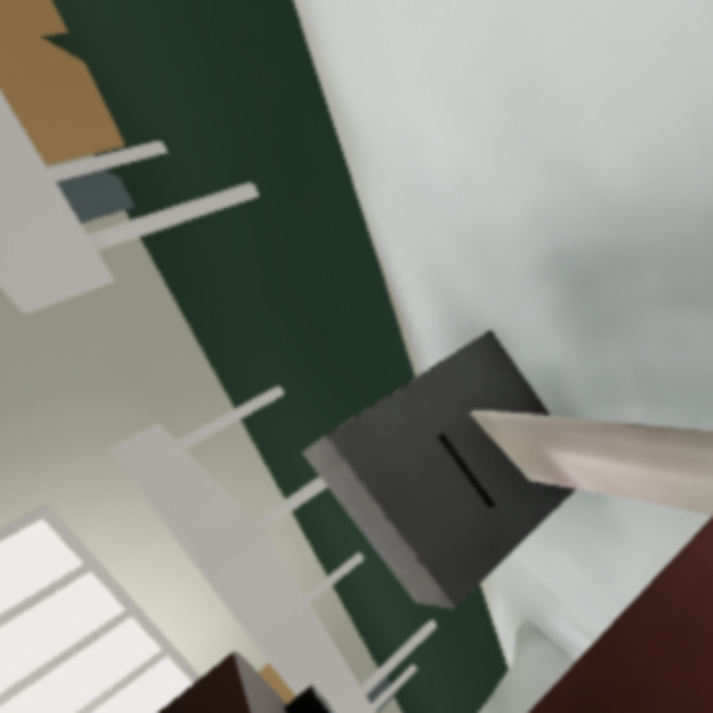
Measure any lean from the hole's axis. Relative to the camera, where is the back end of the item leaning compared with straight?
Away from the camera
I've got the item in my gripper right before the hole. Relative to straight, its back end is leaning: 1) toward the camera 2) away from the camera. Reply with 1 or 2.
2
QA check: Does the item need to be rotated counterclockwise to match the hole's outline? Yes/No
No
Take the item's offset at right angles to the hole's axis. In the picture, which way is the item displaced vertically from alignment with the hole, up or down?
Up
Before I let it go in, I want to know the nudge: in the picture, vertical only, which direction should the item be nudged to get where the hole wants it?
Down
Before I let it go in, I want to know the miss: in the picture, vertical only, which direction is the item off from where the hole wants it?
Up
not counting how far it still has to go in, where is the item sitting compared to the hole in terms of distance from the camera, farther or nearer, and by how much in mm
farther, 3.4 mm
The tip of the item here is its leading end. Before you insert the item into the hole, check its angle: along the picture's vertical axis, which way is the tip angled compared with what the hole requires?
Up
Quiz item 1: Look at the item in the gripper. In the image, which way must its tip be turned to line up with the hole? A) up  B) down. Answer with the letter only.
B
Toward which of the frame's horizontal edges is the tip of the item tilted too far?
Toward the top edge
